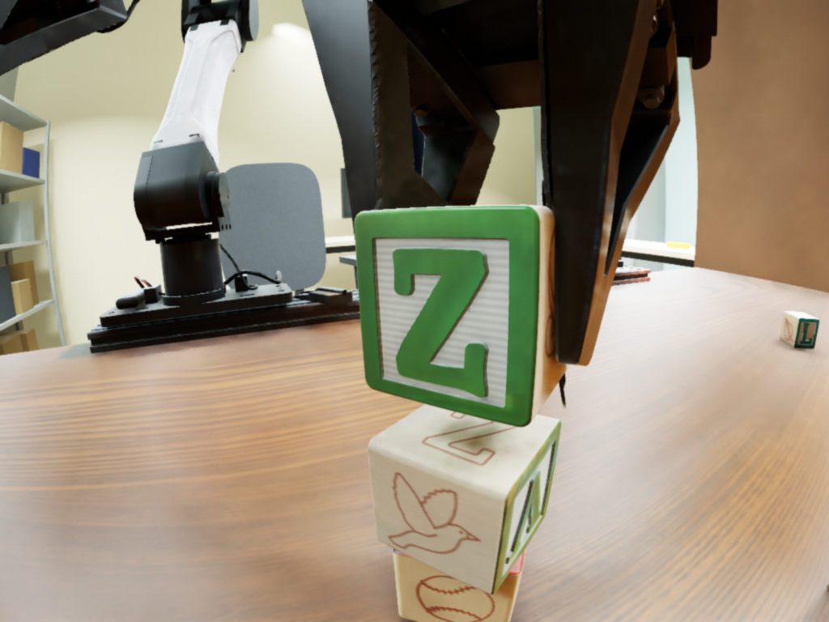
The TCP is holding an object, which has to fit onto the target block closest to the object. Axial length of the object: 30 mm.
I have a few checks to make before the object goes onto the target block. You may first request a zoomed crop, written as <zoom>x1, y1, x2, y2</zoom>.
<zoom>300, 90, 780, 570</zoom>
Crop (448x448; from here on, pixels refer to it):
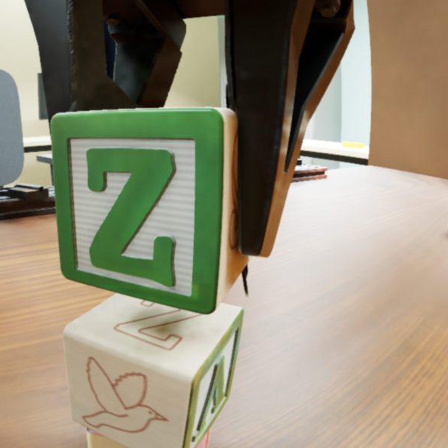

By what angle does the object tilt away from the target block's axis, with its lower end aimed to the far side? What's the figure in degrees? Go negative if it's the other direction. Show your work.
If it were straight, the object would be seen about 67° from end-on
It's seen about 67° from end-on
Its top leans 67 - 67 = 0°
Answer: 0

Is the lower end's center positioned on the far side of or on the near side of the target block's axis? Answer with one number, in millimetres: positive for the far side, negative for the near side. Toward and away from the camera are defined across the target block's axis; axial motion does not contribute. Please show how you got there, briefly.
Lower end at [167, 266], target block at [158, 317]
Gap along the axis ≈ 13.2 mm
Pushed straight on, it lands at [165, 323]
Its miss has a component of 4.9 px to the near side
Scale that way ≈ 2.36 px/mm
Offset = 4.9 / 2.36 = 2.1 mm
Answer: -2.1

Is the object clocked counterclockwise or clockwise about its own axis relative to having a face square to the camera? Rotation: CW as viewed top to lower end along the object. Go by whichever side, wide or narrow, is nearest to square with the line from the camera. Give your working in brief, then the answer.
Across its lower end, its midline runs from [105, 253] to [240, 280]
Square to the camera, that would run from [93, 264] to [241, 266]
So it's rolled about 25° clockwise
Answer: Clockwise

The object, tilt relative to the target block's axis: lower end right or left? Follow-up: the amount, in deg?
Right, 1°

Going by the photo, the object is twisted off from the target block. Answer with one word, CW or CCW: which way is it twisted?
CCW

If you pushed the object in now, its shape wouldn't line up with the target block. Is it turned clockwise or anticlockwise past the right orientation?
It's turned anticlockwise past it.
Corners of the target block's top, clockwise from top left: [60, 326], [135, 278], [246, 305], [195, 377]
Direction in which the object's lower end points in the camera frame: [0.04, 0.97, 0.24]
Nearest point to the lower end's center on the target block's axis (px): [160, 262]
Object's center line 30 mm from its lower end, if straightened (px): [169, 112]
